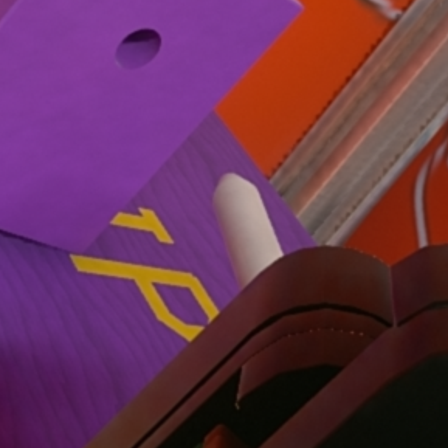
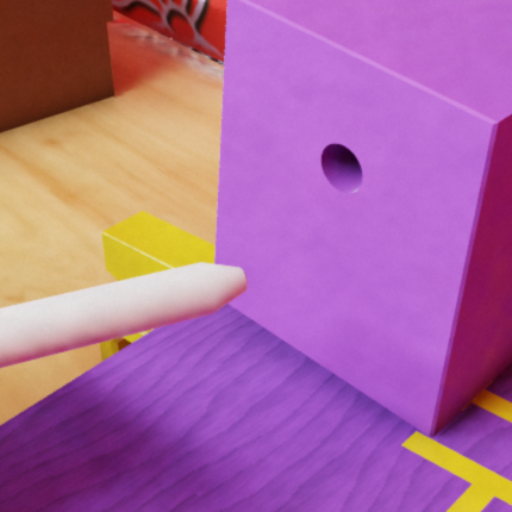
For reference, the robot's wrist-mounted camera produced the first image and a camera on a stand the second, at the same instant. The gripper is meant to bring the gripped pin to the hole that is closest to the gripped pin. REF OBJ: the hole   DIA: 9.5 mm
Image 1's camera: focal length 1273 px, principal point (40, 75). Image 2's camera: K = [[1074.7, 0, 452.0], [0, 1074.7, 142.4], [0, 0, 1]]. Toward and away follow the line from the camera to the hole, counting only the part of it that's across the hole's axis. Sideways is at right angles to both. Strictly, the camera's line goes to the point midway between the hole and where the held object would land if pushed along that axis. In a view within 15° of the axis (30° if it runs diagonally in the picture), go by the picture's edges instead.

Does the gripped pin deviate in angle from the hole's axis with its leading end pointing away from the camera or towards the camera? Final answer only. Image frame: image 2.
towards
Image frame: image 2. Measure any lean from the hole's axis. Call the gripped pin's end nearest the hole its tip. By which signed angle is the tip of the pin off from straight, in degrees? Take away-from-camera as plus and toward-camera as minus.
-17.3°
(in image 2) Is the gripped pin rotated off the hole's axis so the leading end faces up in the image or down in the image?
down
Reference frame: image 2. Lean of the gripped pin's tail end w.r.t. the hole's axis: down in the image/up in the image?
up
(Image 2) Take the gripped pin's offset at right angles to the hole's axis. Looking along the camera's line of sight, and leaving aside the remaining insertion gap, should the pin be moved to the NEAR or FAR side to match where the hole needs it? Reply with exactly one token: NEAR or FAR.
FAR
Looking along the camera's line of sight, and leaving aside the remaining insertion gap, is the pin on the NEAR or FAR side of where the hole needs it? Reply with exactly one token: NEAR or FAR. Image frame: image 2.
NEAR
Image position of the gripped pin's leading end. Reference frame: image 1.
(229, 181)
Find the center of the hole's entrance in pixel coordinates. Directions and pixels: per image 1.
(138, 49)
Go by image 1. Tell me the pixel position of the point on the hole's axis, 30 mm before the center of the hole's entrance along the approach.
(216, 155)
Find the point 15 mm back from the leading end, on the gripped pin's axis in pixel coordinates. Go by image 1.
(246, 229)
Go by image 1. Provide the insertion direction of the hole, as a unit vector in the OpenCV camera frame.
[-0.39, -0.61, 0.69]
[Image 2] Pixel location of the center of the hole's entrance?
(341, 168)
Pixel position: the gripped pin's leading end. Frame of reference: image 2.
(243, 279)
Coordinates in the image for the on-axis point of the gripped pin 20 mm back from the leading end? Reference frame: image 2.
(112, 310)
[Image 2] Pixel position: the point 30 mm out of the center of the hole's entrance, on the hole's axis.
(216, 240)
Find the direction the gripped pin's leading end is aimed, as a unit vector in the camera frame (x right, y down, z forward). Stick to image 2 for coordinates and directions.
[0.86, -0.17, 0.49]
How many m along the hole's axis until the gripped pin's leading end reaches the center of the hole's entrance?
0.0306 m
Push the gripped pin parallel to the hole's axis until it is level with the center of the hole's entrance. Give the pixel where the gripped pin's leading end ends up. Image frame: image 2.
(368, 200)
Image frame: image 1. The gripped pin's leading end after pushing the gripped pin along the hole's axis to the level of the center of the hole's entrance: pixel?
(149, 73)
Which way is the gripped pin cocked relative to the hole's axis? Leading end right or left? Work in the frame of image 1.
right
